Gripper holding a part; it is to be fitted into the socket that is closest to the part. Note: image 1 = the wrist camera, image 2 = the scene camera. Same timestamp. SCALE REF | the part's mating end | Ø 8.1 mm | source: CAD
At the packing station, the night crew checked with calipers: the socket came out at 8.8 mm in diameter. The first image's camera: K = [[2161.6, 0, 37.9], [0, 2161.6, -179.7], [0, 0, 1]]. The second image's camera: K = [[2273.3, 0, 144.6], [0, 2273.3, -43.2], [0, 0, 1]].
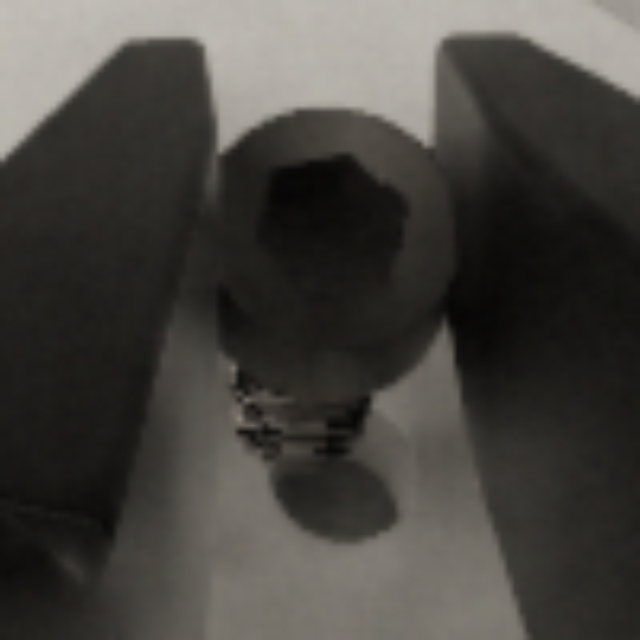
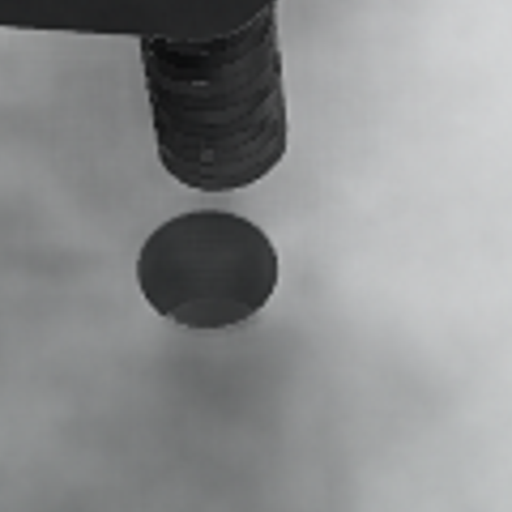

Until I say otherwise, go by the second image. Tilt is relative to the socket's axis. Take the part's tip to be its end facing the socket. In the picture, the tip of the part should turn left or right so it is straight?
left
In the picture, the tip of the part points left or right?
right
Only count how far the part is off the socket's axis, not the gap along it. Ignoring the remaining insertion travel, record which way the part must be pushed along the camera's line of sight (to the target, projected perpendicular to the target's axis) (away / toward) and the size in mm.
Toward, 3.1 mm
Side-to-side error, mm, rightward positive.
1.4 mm
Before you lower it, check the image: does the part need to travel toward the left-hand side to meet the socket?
Yes
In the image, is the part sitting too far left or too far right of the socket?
Right
